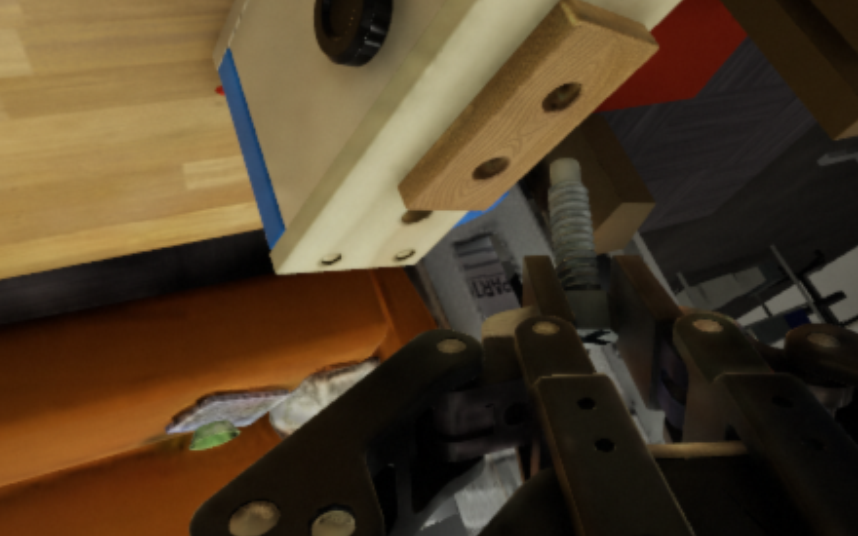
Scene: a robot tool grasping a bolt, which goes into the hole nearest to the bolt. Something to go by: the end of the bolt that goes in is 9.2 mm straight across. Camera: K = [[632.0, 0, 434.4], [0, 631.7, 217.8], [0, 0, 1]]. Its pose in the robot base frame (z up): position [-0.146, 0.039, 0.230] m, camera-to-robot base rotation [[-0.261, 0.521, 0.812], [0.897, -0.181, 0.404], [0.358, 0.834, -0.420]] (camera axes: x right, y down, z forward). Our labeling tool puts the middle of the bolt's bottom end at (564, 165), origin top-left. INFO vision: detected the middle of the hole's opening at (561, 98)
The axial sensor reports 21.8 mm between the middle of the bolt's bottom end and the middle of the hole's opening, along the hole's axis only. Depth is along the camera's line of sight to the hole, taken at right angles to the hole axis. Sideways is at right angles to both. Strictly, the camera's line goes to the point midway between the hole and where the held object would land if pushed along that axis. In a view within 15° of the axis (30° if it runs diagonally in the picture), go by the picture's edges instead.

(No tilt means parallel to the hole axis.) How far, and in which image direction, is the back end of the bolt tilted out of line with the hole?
18° to the left
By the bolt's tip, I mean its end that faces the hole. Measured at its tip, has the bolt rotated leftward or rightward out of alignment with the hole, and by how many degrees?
Rightward, 18°
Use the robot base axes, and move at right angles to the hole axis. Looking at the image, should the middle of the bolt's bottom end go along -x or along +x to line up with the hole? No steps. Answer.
-x
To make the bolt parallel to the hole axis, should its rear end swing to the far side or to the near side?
far side
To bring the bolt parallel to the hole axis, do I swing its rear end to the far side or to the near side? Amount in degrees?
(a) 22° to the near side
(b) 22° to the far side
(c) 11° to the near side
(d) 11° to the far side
d
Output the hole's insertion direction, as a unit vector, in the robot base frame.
[0.00, 0.00, -1.00]
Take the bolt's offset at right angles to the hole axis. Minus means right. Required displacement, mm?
-9.0 mm
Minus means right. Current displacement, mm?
9.0 mm
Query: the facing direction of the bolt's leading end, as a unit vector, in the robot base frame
[-0.07, 0.35, -0.93]
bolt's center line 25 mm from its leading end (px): (573, 242)
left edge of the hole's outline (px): (542, 109)
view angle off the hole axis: 61°
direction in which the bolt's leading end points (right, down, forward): [0.00, -0.88, 0.47]
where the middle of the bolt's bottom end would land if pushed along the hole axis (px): (532, 108)
